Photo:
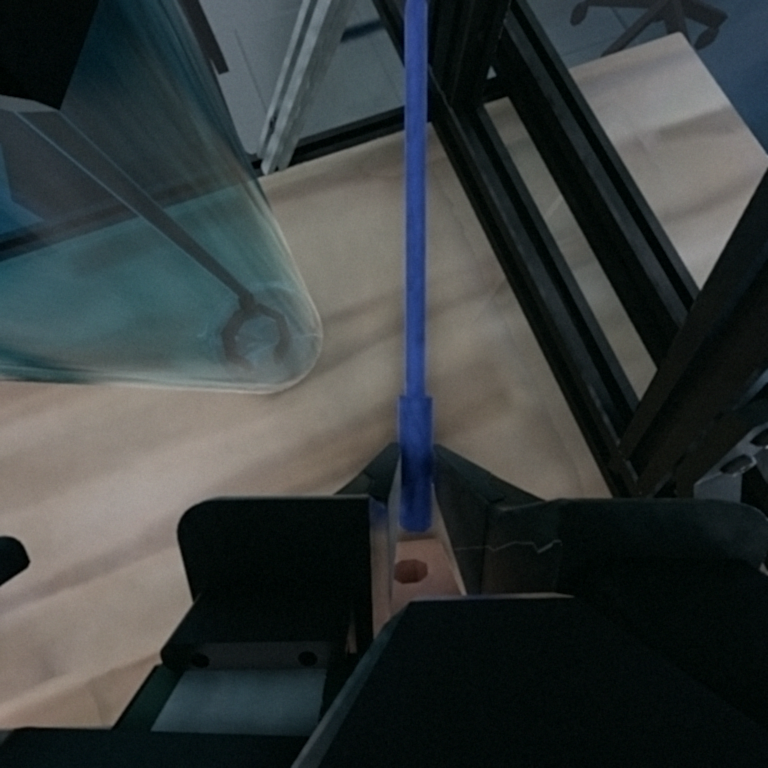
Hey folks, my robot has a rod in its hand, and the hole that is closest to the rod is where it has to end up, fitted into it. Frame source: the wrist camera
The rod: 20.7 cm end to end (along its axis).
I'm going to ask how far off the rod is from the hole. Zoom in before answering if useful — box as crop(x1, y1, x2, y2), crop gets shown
crop(270, 400, 510, 640)
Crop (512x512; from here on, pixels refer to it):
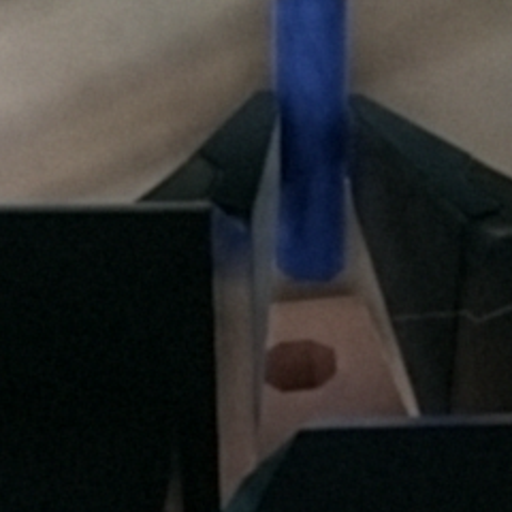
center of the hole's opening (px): (297, 363)
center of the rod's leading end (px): (309, 260)
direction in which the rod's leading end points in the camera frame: [0.01, 1.00, 0.06]
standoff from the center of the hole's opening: 17.0 mm
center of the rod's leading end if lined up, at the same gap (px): (286, 269)
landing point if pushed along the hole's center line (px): (320, 351)
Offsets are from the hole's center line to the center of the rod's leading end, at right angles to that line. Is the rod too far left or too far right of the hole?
right
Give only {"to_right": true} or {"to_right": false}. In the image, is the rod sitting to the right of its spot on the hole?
{"to_right": true}
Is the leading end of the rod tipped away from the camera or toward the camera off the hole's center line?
away
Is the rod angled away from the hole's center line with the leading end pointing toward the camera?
no
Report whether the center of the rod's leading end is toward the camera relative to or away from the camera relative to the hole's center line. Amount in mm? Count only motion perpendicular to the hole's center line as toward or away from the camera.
away, 3.3 mm
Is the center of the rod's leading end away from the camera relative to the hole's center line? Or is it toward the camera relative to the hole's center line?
away
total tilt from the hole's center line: 13 deg
